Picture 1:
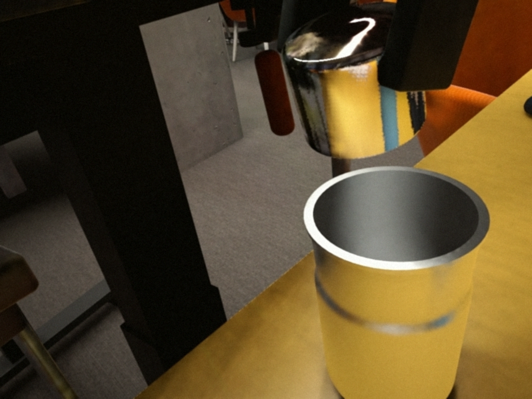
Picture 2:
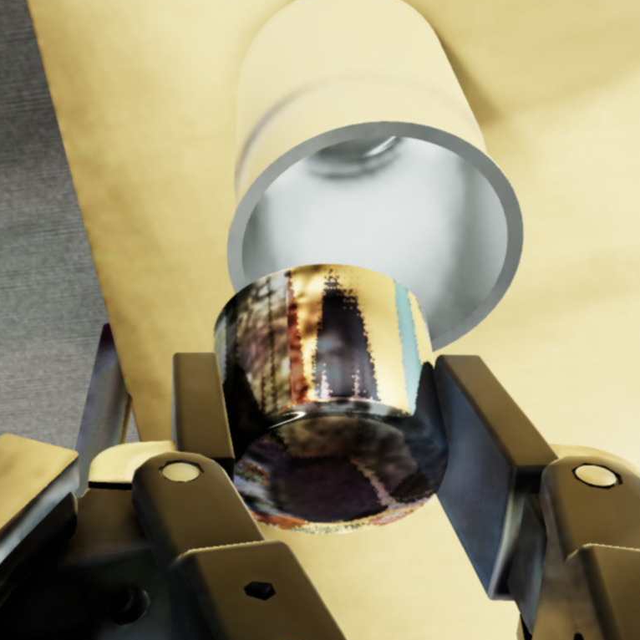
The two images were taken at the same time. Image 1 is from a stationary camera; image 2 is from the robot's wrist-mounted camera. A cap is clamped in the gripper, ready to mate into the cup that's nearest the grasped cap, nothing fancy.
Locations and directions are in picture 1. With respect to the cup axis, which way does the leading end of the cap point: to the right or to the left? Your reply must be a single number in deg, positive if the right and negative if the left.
7
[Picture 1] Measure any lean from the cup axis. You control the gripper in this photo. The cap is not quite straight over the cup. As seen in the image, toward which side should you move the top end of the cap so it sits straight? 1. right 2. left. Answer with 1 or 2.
1
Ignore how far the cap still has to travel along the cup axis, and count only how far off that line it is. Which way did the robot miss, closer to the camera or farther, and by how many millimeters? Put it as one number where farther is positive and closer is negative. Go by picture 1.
+8.4 mm
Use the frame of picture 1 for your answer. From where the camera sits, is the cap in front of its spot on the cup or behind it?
behind
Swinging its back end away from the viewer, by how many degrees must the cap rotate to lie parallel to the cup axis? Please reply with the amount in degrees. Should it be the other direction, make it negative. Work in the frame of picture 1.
9
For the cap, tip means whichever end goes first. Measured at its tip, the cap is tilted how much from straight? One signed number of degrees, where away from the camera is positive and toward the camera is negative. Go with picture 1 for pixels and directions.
+9°
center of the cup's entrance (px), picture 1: (391, 211)
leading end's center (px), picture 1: (363, 122)
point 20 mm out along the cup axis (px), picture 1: (392, 157)
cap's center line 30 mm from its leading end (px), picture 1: (347, 29)
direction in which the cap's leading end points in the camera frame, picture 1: [0.29, 0.73, 0.62]
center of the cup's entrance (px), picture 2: (371, 251)
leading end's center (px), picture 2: (318, 334)
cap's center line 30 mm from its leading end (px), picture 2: (330, 477)
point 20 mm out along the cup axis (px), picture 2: (383, 310)
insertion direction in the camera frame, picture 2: [0.07, -0.59, 0.80]
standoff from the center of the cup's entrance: 28.1 mm
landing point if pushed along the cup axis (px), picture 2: (309, 248)
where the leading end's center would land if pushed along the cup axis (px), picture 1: (364, 197)
